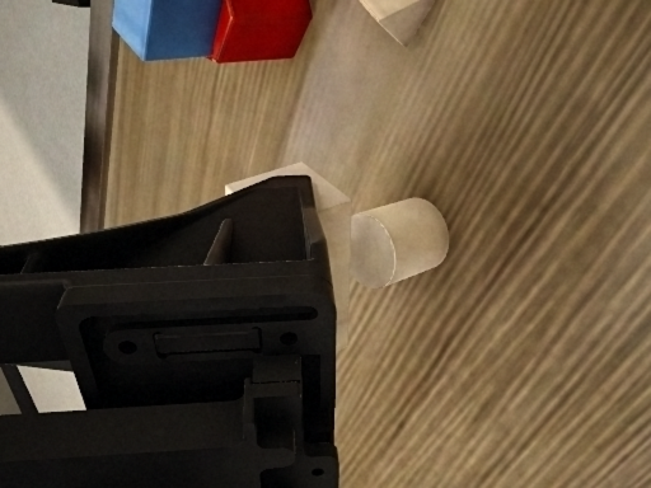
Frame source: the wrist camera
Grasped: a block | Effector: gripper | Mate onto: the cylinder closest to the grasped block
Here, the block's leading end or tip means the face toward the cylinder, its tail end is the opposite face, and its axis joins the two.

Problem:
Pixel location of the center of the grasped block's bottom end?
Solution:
[325, 257]
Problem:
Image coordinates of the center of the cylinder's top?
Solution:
[365, 251]
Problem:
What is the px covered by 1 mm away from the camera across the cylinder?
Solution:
1.8
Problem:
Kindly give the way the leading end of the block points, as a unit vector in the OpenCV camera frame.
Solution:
[0.84, -0.32, 0.44]
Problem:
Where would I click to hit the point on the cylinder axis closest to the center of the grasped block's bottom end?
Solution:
[324, 265]
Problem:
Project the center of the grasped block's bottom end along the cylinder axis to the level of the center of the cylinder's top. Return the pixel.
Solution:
[367, 243]
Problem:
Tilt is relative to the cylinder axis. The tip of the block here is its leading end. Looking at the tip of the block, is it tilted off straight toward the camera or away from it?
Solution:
Toward
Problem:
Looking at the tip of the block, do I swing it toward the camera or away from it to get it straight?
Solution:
Away
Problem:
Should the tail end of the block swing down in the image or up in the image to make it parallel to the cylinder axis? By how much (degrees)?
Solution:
up, 3°
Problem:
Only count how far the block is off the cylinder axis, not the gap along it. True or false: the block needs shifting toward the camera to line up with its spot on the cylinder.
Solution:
False
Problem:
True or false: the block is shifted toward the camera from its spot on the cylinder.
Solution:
True
